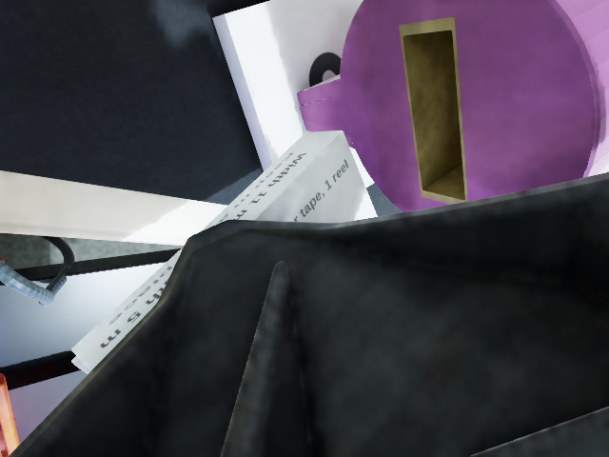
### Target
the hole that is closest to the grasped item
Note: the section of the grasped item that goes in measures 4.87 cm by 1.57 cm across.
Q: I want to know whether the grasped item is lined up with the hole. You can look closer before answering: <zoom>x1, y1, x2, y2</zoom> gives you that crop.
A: <zoom>220, 0, 590, 370</zoom>
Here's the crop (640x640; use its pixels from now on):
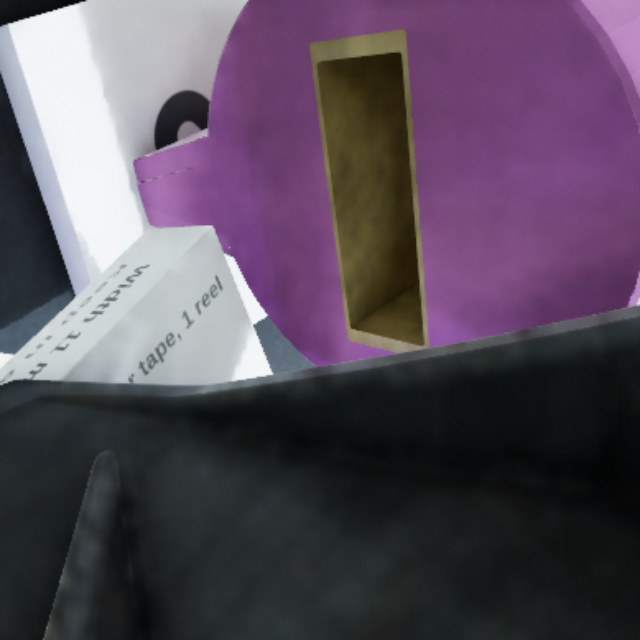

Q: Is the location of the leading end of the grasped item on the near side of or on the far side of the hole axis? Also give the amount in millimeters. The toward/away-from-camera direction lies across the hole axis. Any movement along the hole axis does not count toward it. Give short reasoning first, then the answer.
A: Leading end at [226, 333], hole at [372, 211]
Gap along the axis ≈ 20.2 mm
Pushed straight in, it lands at [296, 290]
Its miss has a component of 104.7 px to the far side
Scale that way ≈ 3.82 px/mm
Offset = 104.7 / 3.82 = 27.4 mm
Final answer: 27.4 mm to the far side

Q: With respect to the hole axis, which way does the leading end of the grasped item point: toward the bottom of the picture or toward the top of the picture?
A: Up

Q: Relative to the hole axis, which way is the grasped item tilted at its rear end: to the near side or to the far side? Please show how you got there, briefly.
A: Leading end at [226, 333]
10 mm back along its center line: [199, 366]
If it were straight, that would be at [188, 357]
The difference has a component of 2.9 px to the near side
At about 2.63 px/mm, that's 2.9 / 2.63 = 1.1 mm
Its rear end leans asin(1.1 / 10) = 6° that way, so its leading end points to the far side
Final answer: Near side

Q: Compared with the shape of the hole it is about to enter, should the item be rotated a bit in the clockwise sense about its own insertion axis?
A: Yes

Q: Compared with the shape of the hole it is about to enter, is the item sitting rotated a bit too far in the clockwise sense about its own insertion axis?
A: No

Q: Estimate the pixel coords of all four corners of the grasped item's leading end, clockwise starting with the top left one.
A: [149, 226], [216, 221], [295, 428], [234, 418]

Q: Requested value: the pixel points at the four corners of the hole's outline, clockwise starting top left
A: [315, 62], [403, 50], [424, 346], [350, 329]

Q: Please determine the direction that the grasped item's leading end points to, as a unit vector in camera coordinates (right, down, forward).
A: [0.57, -0.66, 0.49]
